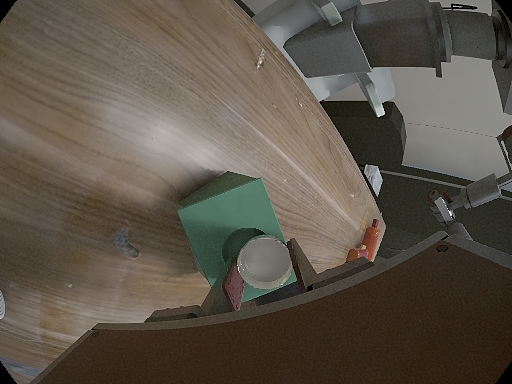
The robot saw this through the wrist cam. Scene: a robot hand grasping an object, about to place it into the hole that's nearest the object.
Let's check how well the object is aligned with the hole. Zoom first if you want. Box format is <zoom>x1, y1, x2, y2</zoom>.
<zoom>200, 190, 340, 330</zoom>
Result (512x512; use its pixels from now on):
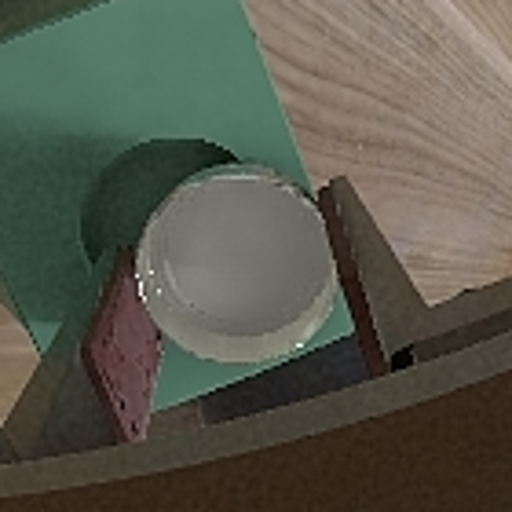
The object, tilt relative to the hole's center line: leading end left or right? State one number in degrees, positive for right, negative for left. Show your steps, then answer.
Leading end at (240,252)
10 mm back along its center line: (237,267)
If it were straight, that would be at (248,268)
The difference has a component of 9.4 px left
At about 5.21 px/mm, that's 9.4 / 5.21 = 1.8 mm
Its tail end leans asin(1.8 / 10) = 10° that way, so its leading end points right
Answer: 10
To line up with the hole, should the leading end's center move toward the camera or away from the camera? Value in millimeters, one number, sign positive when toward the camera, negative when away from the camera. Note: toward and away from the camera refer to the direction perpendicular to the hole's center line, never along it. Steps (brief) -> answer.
Leading end at (240,252), hole at (175,233)
Gap along the axis ≈ 5.1 mm
Pushed straight in, it lands at (236,244)
Its miss has a component of 31.9 px away from the camera
Scale that way ≈ 4.46 px/mm
Offset = 31.9 / 4.46 = 7.2 mm
Answer: 7.2
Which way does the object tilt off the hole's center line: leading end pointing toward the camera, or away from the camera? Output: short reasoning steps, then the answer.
Leading end at (240,252)
10 mm back along its center line: (237,267)
If it were straight, that would be at (248,268)
The difference has a component of 4.6 px toward the camera
At about 4.74 px/mm, that's 4.6 / 4.74 = 1.0 mm
Its tail end leans asin(1.0 / 10) = 6° that way, so its leading end points away from the camera
Answer: Away
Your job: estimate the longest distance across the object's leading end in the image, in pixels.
185 px
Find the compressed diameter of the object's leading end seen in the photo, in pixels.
173 px
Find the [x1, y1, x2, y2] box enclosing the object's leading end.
[148, 162, 333, 336]
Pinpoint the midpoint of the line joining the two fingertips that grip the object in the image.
(241,263)
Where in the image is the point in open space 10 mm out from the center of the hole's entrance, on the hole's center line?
(179,248)
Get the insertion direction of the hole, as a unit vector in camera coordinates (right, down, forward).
[-0.11, -0.02, 0.99]
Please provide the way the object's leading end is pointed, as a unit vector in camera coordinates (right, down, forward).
[0.09, 0.02, 1.00]
